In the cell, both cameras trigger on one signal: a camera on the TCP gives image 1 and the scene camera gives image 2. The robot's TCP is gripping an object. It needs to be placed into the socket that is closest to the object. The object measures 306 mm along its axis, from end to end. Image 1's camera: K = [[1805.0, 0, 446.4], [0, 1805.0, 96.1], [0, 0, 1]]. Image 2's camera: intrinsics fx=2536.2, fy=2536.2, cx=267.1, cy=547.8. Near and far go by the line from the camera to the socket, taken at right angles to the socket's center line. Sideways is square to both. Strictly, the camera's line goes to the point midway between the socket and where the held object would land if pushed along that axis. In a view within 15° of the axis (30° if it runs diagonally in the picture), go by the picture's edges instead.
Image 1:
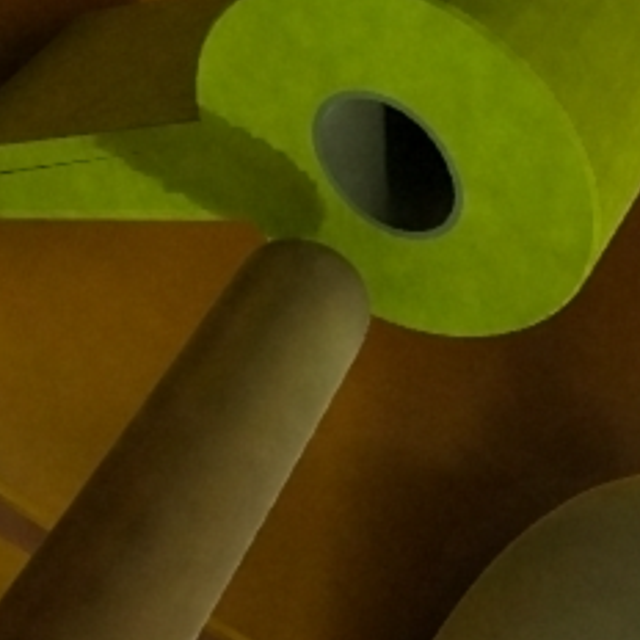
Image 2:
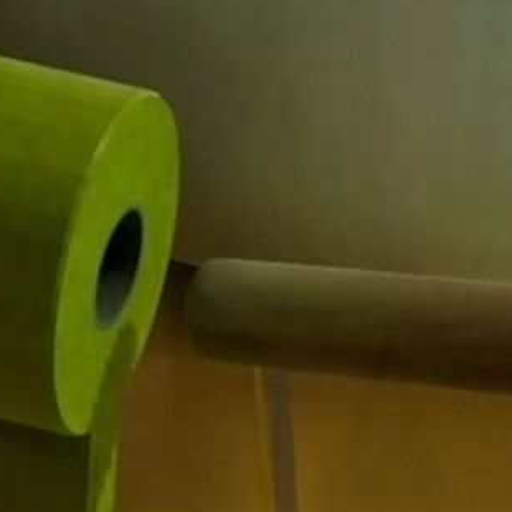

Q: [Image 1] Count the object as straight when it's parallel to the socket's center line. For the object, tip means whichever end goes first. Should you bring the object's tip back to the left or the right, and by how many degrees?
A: The right, 4°

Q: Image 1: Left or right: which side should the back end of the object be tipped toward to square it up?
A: Left

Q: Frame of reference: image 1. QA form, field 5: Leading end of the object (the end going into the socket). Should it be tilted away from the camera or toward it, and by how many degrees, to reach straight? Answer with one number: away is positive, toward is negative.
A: -11°

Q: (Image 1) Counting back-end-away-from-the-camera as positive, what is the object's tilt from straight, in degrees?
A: -11 degrees

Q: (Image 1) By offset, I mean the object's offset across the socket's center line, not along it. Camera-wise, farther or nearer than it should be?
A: Farther

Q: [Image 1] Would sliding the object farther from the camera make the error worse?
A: Yes

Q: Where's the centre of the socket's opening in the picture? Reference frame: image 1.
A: (387, 166)

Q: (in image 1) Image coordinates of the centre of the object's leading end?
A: (315, 282)

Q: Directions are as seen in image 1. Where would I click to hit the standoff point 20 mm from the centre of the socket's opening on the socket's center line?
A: (262, 325)

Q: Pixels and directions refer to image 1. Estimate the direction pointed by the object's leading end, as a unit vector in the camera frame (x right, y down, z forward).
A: [0.30, -0.49, 0.82]

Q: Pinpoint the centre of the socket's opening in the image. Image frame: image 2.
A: (119, 266)

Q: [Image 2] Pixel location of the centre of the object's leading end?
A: (195, 308)

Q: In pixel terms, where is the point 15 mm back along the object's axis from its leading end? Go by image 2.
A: (323, 320)

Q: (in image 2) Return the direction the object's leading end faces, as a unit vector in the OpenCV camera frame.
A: [-0.92, -0.12, 0.36]

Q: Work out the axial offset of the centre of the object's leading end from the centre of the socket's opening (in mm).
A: 6.8

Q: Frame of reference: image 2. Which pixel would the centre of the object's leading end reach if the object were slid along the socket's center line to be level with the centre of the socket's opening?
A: (137, 294)

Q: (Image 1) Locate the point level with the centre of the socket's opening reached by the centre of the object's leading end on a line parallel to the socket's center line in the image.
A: (354, 232)

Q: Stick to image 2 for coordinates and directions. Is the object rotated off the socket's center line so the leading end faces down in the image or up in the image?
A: down

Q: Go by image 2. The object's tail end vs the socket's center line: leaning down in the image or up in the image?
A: up

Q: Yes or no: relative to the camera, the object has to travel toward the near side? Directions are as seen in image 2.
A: Yes
